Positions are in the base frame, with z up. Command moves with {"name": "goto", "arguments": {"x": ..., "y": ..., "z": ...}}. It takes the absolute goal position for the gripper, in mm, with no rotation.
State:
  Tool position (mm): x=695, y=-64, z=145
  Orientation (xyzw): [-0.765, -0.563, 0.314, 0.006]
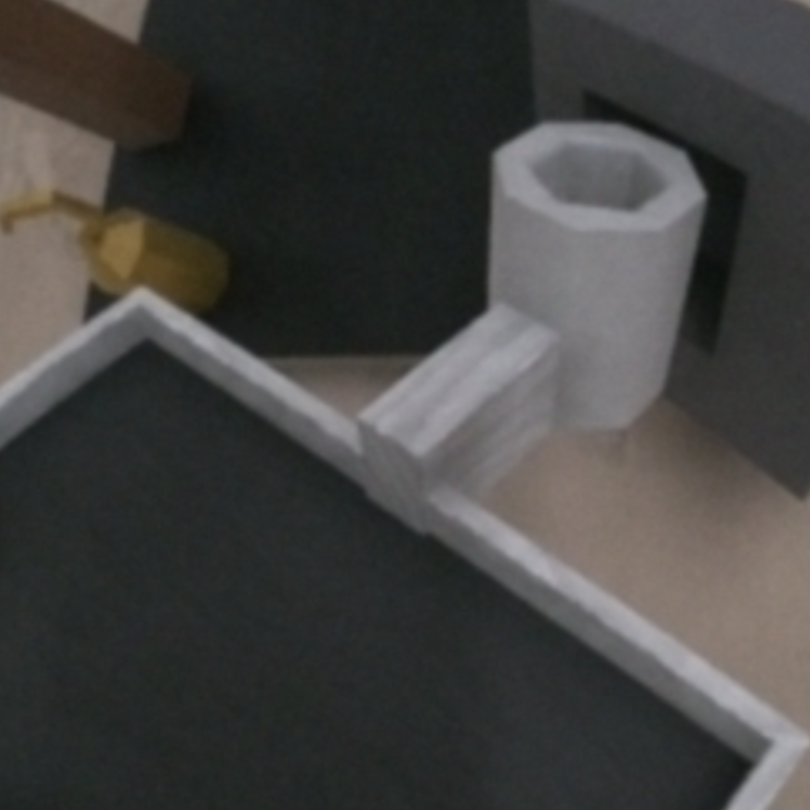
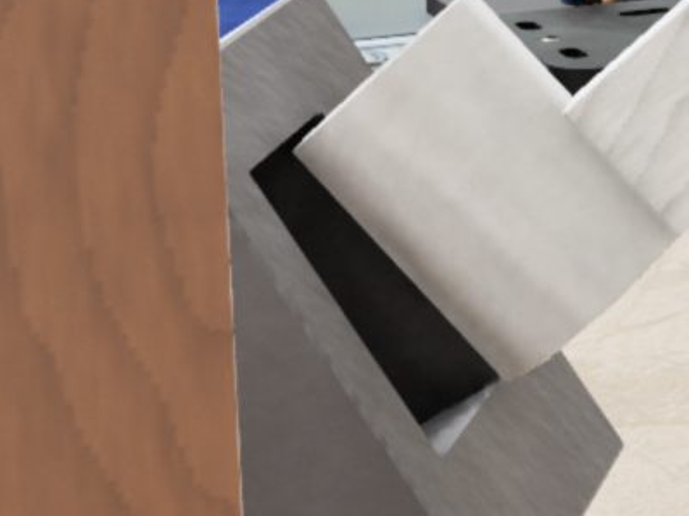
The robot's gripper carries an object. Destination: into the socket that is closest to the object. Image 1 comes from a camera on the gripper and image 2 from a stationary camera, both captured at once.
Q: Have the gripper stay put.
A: {"name": "goto", "arguments": {"x": 695, "y": -64, "z": 145}}
